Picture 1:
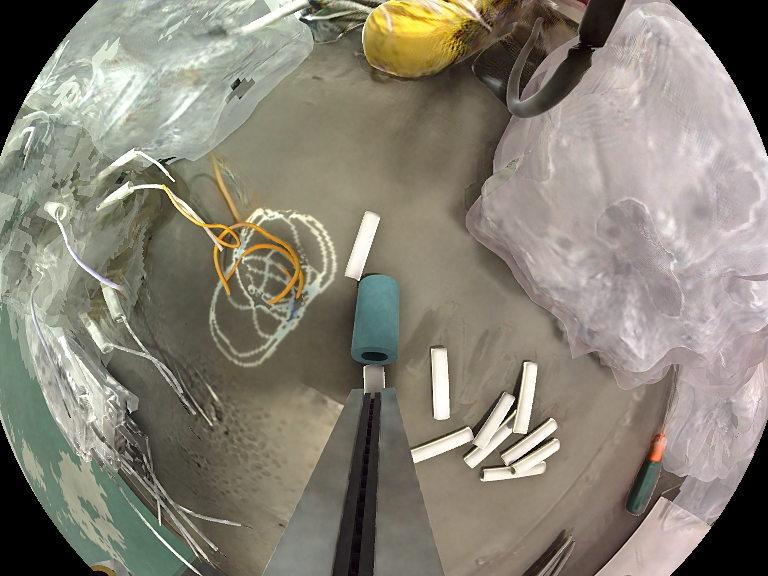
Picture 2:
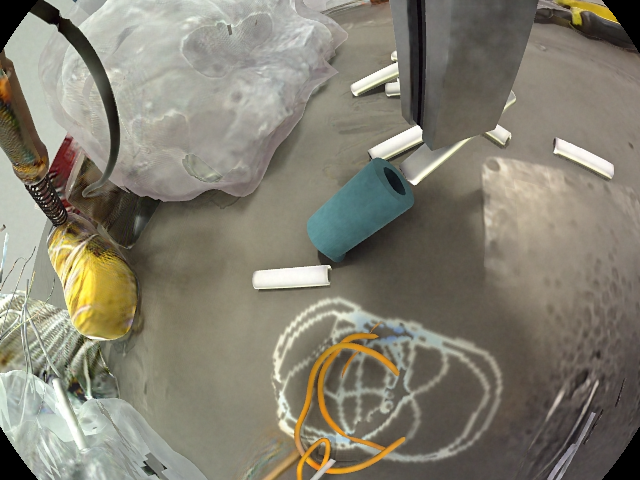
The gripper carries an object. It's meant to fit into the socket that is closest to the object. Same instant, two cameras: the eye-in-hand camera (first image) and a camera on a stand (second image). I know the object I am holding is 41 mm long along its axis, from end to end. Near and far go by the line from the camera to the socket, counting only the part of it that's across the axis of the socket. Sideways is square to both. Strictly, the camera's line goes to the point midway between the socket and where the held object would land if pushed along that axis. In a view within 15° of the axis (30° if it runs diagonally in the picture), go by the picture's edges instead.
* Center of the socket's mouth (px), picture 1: [374, 356]
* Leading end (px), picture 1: [373, 366]
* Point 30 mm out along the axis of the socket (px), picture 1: [369, 433]
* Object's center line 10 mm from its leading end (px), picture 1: [374, 391]
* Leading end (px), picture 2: [406, 175]
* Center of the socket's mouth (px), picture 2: [394, 180]
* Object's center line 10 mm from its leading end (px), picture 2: [431, 154]
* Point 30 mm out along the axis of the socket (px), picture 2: [473, 117]
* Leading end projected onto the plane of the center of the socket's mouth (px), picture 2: [397, 182]
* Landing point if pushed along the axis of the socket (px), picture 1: [374, 358]
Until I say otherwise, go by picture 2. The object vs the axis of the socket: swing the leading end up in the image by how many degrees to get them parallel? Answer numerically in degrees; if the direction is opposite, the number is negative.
1.1
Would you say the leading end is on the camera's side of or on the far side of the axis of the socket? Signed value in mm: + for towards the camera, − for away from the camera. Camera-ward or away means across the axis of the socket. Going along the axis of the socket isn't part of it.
-1.2
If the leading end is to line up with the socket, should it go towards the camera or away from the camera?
Towards
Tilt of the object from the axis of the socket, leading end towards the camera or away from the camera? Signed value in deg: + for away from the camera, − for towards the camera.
-8.0
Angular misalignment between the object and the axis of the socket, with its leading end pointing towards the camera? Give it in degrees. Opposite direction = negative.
8.0
